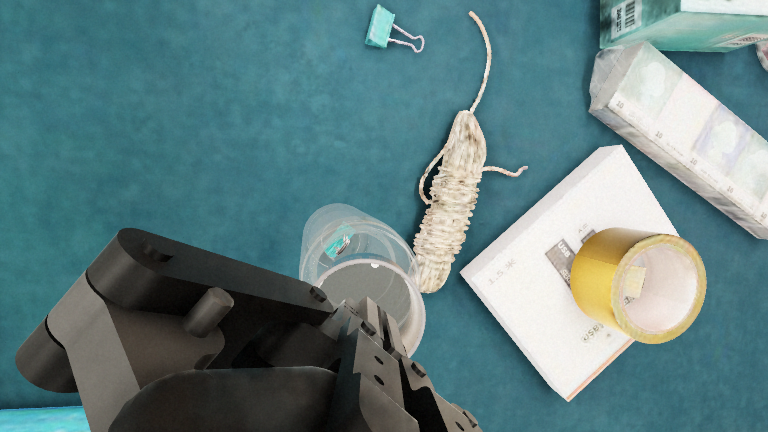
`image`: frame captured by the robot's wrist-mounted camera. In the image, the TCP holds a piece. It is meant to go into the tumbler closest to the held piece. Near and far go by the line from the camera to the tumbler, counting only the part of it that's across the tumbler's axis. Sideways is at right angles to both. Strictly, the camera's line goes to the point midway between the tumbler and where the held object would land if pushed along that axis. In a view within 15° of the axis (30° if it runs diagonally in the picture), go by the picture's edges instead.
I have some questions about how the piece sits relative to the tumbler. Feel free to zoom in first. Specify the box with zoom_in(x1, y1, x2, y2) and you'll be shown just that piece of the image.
zoom_in(220, 190, 440, 410)
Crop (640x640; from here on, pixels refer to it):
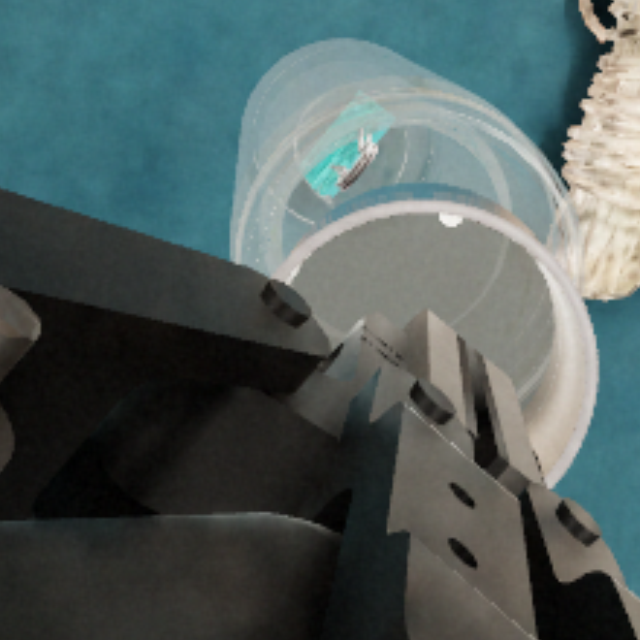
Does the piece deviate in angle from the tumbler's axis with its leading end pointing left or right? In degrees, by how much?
Right, 7°
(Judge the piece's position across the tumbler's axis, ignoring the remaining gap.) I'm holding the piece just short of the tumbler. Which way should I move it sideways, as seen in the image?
Right.
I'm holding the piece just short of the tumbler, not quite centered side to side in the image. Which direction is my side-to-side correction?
Rightward.
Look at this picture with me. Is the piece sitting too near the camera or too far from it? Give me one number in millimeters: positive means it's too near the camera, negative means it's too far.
-1.7 mm
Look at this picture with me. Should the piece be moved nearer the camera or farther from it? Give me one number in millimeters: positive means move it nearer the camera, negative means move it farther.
+1.7 mm
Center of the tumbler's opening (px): (418, 277)
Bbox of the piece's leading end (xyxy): [269, 182, 566, 471]
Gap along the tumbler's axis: 19.6 mm
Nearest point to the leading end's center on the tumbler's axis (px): (435, 308)
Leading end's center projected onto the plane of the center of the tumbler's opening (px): (403, 295)
